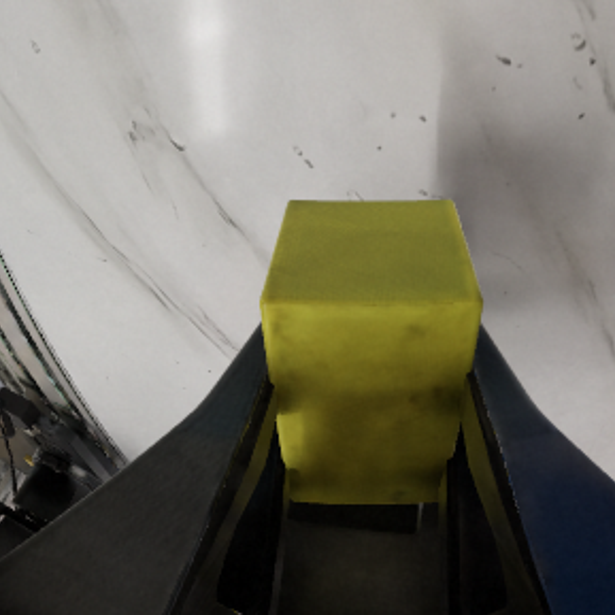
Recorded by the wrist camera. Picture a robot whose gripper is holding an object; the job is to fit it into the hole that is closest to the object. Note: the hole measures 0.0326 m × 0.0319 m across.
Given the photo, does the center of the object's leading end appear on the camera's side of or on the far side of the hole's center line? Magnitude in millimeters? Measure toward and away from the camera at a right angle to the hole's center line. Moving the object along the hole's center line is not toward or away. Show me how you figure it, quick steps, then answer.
Leading end at (366, 451), hole at (353, 467)
Gap along the axis ≈ 9.8 mm
Pushed straight in, it lands at (366, 466)
Its miss has a component of 0.7 px away from the camera
Scale that way ≈ 3.67 px/mm
Offset = 0.7 / 3.67 = 0.2 mm
=> 0.2 mm to the far side
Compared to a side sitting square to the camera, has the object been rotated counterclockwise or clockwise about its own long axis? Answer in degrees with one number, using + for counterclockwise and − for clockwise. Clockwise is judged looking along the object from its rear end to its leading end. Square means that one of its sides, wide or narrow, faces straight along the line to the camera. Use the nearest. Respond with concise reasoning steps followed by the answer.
Across its leading end, its midline runs from (296, 448) to (436, 449)
Square to the camera, that would run from (296, 448) to (436, 450)
So it's rolled about 1° counterclockwise
=> 1
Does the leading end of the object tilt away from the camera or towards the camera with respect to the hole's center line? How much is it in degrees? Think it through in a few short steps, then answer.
Leading end at (366, 451)
50 mm back along its center line: (370, 282)
If it were straight, that would be at (367, 322)
The difference has a component of 42.4 px away from the camera
At about 4.88 px/mm, that's 42.4 / 4.88 = 8.7 mm
Its rear end leans asin(8.7 / 50) = 10° that way, so its leading end points towards the camera
=> 10 degrees towards
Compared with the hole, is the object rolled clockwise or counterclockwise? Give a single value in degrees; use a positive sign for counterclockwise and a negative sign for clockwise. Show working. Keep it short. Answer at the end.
Across its leading end, its midline runs from (296, 448) to (436, 449)
Matched to the hole, that would run from (298, 442) to (436, 456)
So it's rolled about 7° counterclockwise
=> 7
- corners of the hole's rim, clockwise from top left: (297, 403), (430, 417), (419, 534), (266, 514)
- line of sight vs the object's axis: 33 degrees
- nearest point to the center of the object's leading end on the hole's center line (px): (352, 452)
